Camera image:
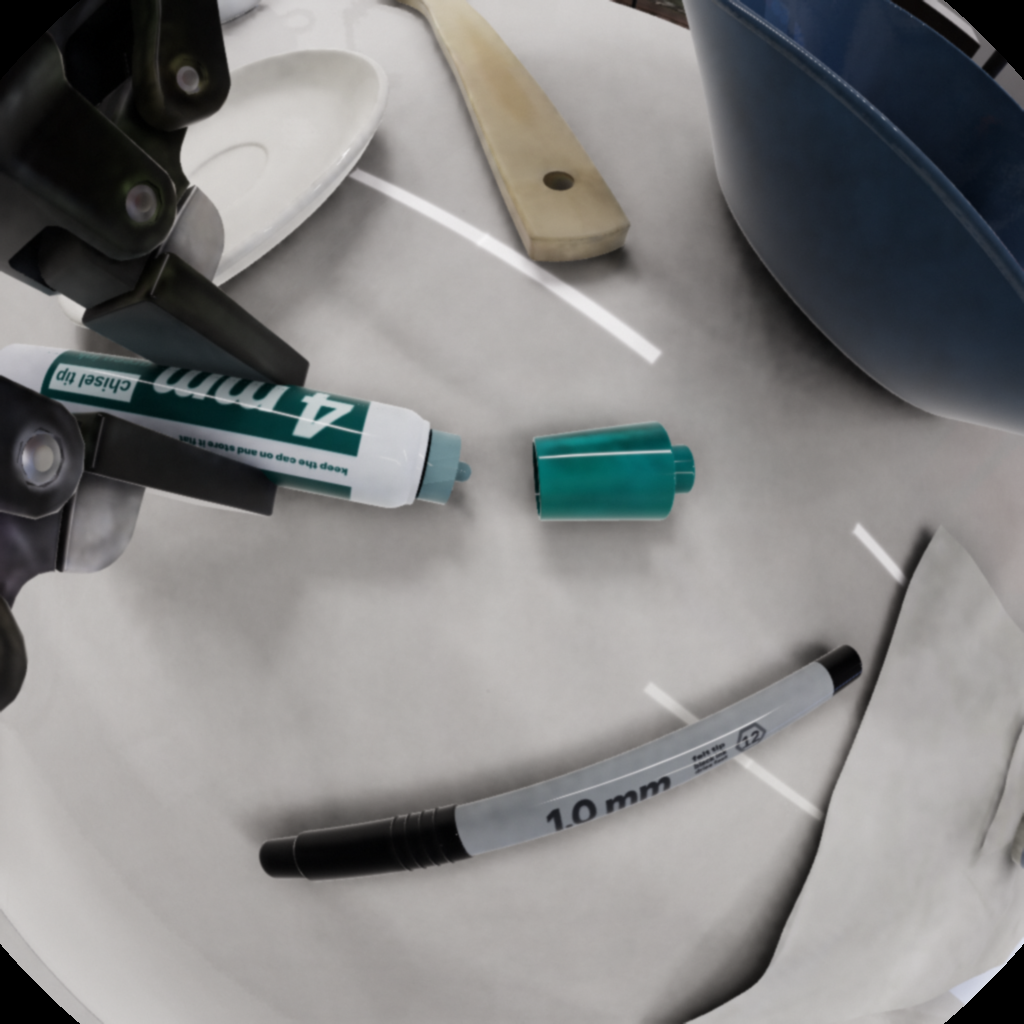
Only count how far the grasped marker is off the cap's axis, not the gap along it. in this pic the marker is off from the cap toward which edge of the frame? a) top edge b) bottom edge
a
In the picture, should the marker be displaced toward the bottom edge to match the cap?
Yes
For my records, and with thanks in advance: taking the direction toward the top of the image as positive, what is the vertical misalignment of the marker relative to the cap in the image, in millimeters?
+2 mm
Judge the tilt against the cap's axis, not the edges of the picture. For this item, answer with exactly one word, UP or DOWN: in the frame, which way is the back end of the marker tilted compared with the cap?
UP
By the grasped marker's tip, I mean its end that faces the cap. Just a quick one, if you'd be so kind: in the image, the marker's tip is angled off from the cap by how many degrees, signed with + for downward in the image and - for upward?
+16.3°
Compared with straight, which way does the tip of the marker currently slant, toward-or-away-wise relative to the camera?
Away from the camera
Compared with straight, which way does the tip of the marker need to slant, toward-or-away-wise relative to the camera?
Toward the camera
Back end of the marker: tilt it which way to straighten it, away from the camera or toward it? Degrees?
Away from the camera, 17.1°
